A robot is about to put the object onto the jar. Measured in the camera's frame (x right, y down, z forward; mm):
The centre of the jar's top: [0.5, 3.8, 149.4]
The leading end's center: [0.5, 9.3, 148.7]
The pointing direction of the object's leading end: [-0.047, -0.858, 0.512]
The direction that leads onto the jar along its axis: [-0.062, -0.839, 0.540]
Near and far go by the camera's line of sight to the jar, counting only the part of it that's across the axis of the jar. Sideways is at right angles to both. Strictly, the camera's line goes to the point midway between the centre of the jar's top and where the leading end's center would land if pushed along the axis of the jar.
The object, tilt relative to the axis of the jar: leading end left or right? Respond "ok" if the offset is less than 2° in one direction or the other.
ok
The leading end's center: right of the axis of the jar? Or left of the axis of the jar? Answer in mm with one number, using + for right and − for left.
-0.4
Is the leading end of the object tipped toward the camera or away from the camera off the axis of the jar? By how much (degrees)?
1.9° toward
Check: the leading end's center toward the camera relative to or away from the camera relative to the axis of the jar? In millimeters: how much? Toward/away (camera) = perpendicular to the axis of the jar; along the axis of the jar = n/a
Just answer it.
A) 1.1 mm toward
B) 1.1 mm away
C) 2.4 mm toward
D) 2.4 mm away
D
